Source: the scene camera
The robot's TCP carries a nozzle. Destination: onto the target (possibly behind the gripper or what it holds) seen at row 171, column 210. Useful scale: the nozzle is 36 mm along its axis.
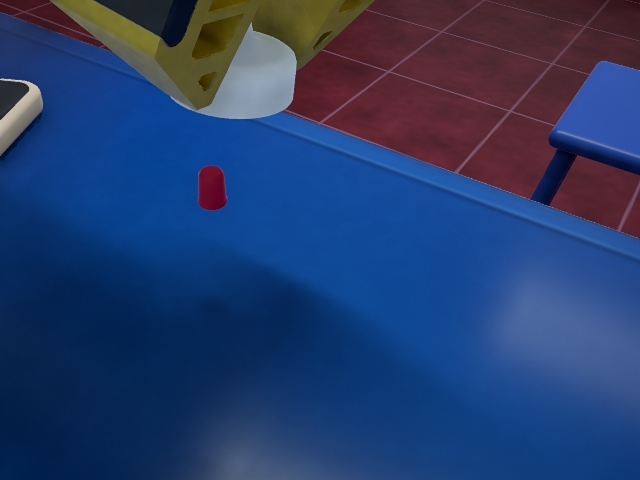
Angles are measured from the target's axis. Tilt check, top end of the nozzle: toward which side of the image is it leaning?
Right

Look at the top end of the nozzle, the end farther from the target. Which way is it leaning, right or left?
Right

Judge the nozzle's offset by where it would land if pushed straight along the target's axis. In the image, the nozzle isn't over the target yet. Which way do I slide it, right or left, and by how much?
Left, 6.2 mm

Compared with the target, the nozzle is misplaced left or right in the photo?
Right

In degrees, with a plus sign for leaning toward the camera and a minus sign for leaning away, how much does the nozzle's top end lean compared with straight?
-3.8°
